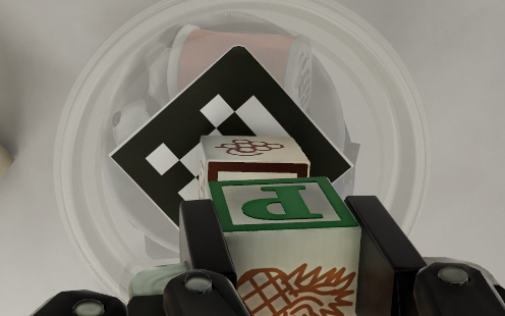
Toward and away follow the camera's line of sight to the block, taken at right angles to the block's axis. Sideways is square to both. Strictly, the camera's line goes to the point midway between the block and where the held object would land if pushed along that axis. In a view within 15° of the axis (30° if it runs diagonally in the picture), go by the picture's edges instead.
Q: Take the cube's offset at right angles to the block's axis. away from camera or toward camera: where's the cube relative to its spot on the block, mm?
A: toward camera, 5.0 mm
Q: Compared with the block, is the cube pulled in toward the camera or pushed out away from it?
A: Pulled in
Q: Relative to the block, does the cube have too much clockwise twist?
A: No.
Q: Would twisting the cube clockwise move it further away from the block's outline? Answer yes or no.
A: No
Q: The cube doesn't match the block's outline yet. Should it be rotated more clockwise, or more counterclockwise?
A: It should be rotated more clockwise.
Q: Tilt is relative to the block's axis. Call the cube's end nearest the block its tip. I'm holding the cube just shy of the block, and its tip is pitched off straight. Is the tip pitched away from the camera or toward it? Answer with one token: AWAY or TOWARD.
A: TOWARD
